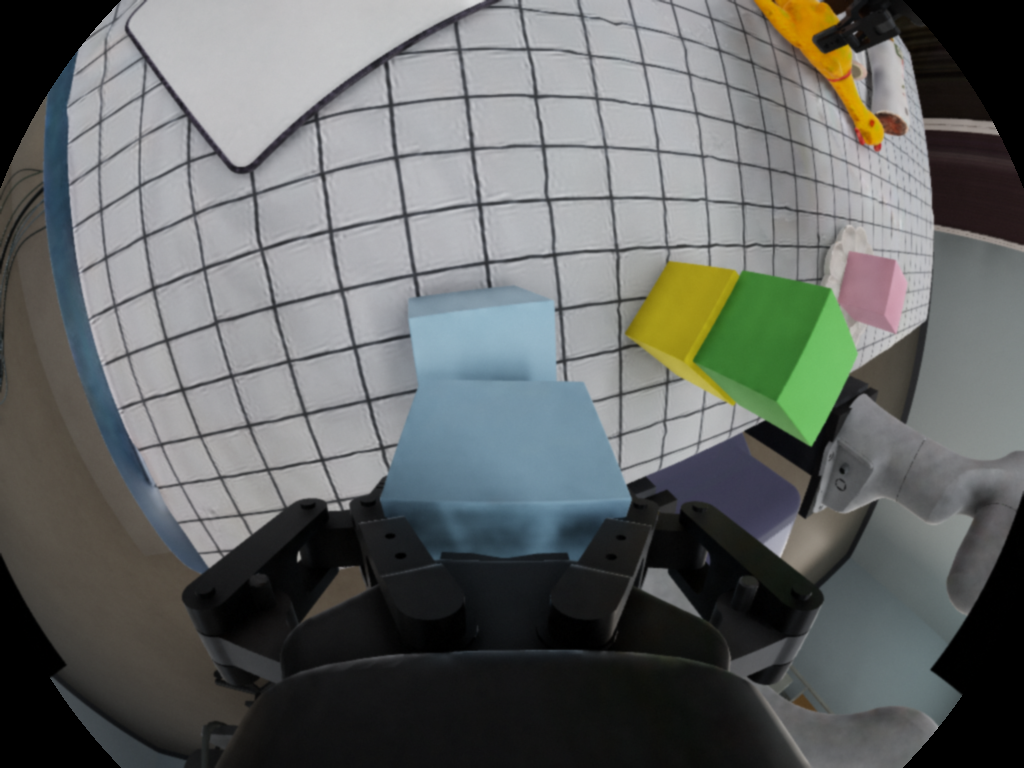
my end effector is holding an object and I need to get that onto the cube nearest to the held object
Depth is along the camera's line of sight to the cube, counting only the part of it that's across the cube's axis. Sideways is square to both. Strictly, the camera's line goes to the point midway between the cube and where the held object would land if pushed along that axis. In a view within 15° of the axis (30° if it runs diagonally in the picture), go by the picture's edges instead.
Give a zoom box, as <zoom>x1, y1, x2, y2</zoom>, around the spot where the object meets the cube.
<zoom>340, 220, 710, 590</zoom>
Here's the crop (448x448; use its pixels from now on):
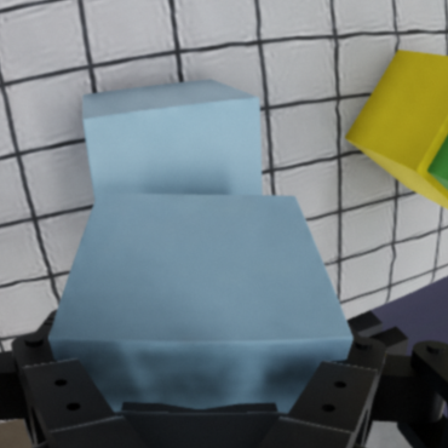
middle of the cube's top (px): x=181, y=192
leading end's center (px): x=195, y=274
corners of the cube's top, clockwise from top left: x=81, y=118, x=260, y=96, x=265, y=252, x=109, y=282
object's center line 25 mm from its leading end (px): x=196, y=319
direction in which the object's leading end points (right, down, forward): [-0.04, -0.48, 0.88]
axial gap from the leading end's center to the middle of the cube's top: 23.3 mm
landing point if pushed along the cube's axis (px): x=182, y=247
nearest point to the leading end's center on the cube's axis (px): x=195, y=213
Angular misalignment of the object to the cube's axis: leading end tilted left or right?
right
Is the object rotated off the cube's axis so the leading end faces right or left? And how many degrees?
15° right
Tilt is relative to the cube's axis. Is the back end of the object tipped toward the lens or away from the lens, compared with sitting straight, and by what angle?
Away from the lens, 2°
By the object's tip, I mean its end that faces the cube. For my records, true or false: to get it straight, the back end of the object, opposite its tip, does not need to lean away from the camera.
True
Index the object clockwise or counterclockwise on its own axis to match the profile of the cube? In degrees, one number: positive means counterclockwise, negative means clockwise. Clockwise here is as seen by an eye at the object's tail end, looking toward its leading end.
5
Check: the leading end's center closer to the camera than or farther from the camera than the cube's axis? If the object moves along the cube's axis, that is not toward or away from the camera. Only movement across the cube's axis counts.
farther
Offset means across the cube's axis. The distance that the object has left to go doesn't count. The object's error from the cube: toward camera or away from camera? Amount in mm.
Away from camera, 22.8 mm.
